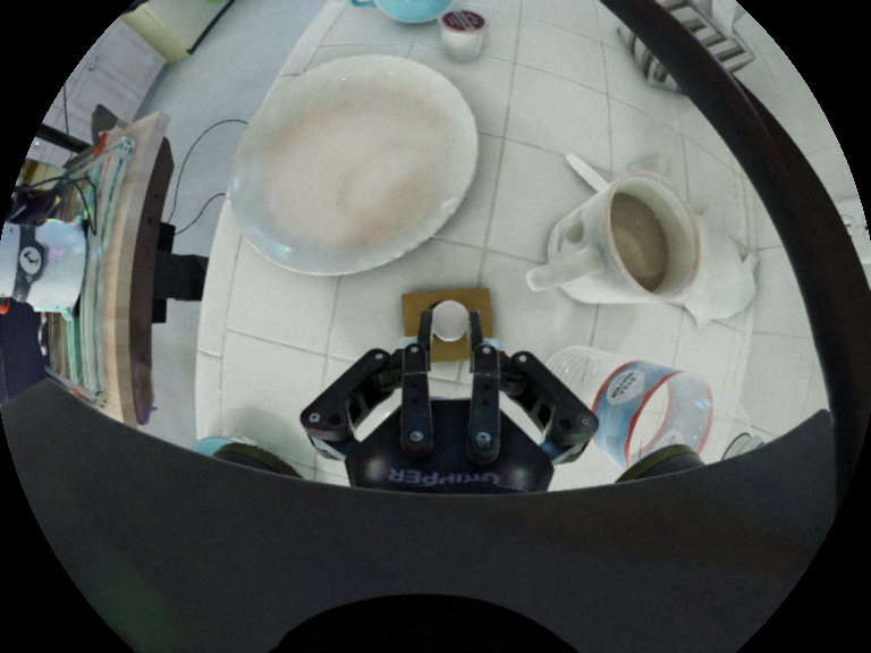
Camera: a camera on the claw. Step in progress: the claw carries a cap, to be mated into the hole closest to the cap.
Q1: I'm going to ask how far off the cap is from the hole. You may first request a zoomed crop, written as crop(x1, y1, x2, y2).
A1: crop(380, 270, 500, 390)
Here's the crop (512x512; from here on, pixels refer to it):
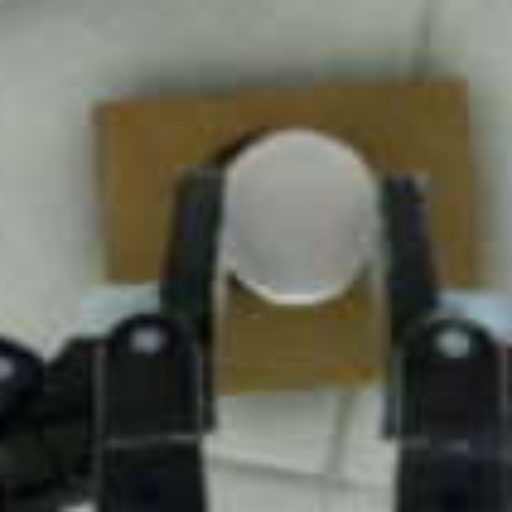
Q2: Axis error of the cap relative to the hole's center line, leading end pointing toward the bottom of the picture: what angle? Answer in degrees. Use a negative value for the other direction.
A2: 7.4
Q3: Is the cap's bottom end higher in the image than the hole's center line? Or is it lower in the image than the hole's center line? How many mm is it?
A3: 0.5 mm lower
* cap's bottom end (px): (296, 221)
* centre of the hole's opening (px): (276, 214)
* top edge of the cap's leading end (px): (296, 141)
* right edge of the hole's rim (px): (362, 214)
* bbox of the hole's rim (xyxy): [191, 128, 361, 299]
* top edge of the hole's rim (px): (276, 128)
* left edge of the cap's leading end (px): (214, 222)
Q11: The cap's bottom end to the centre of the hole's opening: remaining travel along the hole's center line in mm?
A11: Unclear from nearly end-on: probably 13 to 37 mm. A side view would settle it.
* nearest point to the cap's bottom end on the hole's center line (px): (282, 218)
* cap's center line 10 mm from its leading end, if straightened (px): (299, 224)
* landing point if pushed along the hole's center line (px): (288, 217)
